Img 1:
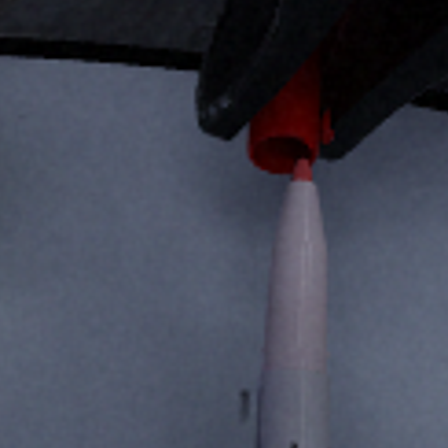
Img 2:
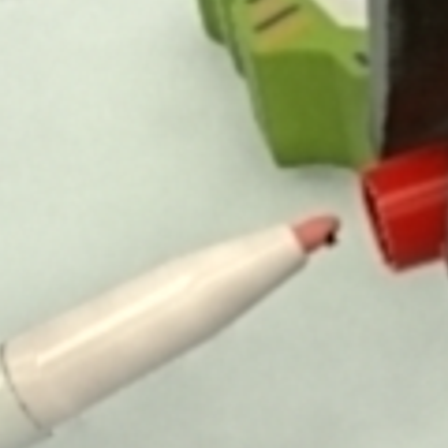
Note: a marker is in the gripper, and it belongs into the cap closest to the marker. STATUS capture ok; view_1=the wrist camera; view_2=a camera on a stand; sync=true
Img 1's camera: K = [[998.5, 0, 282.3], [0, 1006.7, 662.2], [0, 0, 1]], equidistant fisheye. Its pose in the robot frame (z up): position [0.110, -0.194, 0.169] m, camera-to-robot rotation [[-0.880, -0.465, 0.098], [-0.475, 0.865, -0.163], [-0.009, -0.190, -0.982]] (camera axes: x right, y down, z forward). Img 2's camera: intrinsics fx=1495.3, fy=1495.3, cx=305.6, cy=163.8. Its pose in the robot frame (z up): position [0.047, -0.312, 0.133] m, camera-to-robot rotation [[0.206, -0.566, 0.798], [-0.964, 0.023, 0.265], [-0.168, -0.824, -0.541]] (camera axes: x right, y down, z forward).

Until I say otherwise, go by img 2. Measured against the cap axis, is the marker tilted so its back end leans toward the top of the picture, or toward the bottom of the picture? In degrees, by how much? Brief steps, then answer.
Leading end at (340, 221)
30 mm back along its center line: (54, 375)
If it were straight, that would be at (22, 318)
The difference has a component of 65.0 px toward the bottom of the picture
At about 11.01 px/mm, that's 65.0 / 11.01 = 5.9 mm
Its back end leans asin(5.9 / 30) = 11° that way, so its leading end points toward the top of the picture
So: 11° down

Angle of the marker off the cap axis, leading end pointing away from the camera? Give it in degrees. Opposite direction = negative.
-9

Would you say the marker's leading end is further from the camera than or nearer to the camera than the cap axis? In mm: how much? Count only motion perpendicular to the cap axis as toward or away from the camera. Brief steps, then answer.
Img 2: leading end at (340, 221), cap at (376, 222)
Img 1: leading end at (303, 159), cap at (282, 154)
Let g be the gap along the axis, d the offset away from img 2's camera, and s the offset downward in img 2
s ≈ -1.1 mm
In img 2 it looks 3.1 mm out along the axis: 0.99 g + 0.14 d = 3.1
In img 1 it looks 3.0 mm across the axis (right is positive): -0.79 d + 0.62 s = 3.0
Solving: g = 3.8 mm, d = -4.7 mm
So: 4.7 mm nearer
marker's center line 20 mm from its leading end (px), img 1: (298, 288)
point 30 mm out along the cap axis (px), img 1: (275, 325)
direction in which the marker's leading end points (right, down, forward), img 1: [0.04, -1.00, -0.08]
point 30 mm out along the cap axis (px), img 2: (70, 316)
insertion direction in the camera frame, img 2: [0.95, -0.29, 0.11]
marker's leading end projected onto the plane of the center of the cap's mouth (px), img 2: (379, 209)
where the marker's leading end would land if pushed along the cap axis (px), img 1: (303, 139)
